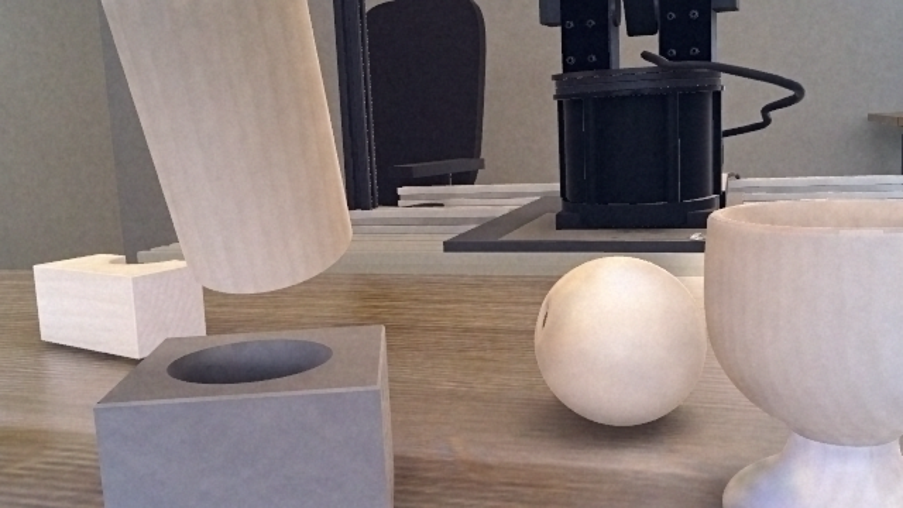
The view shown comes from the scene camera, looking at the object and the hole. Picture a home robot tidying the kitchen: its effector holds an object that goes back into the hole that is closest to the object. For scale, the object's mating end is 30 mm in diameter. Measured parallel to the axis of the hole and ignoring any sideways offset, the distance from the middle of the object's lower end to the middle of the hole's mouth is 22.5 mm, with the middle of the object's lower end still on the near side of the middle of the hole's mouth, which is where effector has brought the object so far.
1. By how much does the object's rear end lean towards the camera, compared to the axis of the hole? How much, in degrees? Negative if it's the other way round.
23
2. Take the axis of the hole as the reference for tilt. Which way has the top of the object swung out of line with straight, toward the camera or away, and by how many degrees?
Toward the camera, 23°
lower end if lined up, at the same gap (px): x=241, y=243
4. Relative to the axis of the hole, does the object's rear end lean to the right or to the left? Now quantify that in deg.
9 degrees left
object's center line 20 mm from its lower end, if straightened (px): x=261, y=135
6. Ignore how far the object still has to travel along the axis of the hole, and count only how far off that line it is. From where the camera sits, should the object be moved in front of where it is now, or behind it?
behind
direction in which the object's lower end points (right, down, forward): [0.11, 0.83, 0.54]
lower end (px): x=270, y=245
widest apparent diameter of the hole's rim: 167 px
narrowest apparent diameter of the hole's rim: 41 px
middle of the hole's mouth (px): x=251, y=359
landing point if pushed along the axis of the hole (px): x=280, y=365
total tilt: 24 degrees
